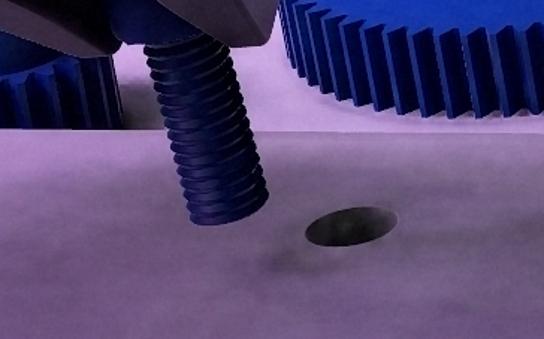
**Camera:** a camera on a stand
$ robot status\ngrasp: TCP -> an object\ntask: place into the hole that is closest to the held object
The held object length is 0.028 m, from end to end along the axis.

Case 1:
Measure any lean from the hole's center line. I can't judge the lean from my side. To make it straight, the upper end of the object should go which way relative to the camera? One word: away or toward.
toward
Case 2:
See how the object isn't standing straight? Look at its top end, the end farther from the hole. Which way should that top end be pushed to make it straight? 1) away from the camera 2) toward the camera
2
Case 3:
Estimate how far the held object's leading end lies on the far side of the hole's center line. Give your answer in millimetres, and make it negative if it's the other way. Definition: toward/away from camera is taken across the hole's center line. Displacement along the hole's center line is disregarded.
-3.4
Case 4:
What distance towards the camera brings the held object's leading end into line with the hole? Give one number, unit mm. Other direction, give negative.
-3.4
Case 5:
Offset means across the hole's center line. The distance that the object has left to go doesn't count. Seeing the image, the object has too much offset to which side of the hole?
The left
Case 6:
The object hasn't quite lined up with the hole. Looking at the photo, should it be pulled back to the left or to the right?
It should be pulled back to the right.
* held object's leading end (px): (229, 208)
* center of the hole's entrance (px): (351, 225)
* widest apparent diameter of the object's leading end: 83 px
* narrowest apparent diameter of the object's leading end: 30 px
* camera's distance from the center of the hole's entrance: 53.7 cm
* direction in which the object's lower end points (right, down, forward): [0.23, 0.91, 0.34]
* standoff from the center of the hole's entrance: 5.7 mm
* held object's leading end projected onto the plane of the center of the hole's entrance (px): (239, 260)
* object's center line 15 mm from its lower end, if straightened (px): (202, 67)
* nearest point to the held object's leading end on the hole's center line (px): (341, 173)
